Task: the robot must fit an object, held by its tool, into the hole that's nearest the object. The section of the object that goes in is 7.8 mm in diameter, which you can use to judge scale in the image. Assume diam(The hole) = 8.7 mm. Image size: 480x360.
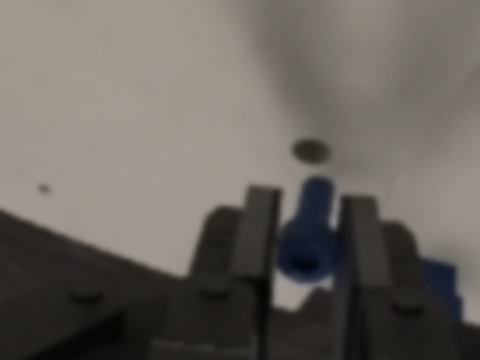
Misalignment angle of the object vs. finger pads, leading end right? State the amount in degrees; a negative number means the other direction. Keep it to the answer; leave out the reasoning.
5
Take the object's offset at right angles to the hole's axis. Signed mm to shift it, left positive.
2.8 mm
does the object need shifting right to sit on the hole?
no
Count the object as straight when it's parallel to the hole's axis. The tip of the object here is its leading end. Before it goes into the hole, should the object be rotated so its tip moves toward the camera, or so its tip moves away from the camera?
It should be rotated so its tip moves toward the camera.
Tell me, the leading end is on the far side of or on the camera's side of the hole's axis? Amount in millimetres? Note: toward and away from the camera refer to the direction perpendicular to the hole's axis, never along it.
far side, 6.2 mm
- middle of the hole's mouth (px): (311, 152)
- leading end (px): (318, 189)
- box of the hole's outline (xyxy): [292, 140, 331, 164]
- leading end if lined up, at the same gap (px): (308, 171)
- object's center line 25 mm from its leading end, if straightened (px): (304, 282)
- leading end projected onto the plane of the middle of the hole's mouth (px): (321, 171)
